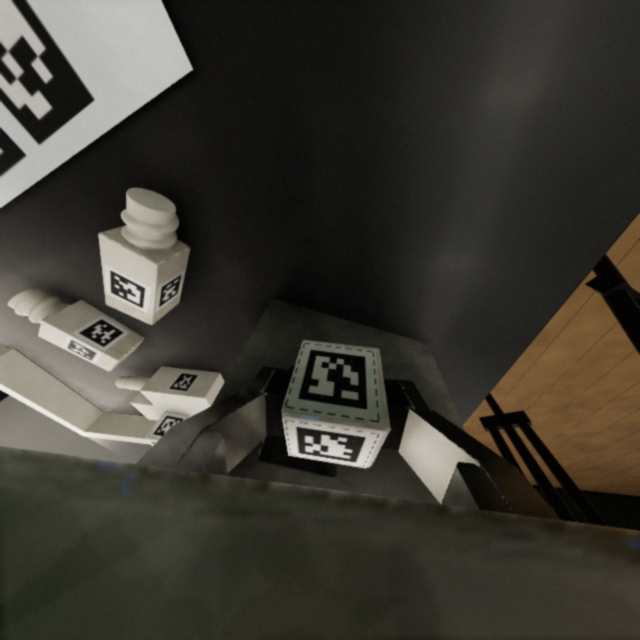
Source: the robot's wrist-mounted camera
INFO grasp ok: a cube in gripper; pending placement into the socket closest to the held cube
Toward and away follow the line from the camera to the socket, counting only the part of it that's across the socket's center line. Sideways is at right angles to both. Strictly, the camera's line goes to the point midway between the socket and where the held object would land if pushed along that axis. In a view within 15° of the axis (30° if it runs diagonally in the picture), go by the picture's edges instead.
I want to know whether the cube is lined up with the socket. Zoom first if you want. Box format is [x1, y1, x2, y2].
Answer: [180, 310, 400, 530]
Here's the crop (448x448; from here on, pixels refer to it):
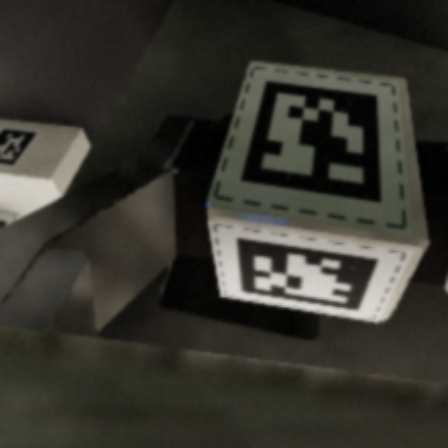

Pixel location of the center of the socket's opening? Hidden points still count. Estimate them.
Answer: (253, 237)

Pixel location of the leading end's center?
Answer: (309, 224)

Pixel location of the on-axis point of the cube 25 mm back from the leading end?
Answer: (319, 150)

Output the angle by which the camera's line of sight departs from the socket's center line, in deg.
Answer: 24 degrees

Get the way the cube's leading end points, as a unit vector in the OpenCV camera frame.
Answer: [-0.03, 0.79, 0.61]

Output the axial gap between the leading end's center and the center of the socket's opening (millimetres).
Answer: 11.6 mm

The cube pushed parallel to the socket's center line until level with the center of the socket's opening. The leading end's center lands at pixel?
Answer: (293, 247)

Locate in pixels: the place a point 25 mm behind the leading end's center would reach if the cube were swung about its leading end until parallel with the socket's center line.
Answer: (355, 158)

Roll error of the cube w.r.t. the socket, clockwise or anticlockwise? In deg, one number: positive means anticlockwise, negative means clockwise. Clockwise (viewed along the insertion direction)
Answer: -1

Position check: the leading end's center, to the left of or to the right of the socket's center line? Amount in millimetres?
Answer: right, 8.4 mm

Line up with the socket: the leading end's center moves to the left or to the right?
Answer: left

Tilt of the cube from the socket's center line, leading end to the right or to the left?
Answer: right

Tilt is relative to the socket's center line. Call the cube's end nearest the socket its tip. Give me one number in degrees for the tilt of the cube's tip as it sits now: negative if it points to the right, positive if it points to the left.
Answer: -13°

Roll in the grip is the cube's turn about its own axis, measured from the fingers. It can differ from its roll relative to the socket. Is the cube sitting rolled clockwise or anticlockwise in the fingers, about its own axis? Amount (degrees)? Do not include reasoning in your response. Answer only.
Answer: clockwise, 2 degrees
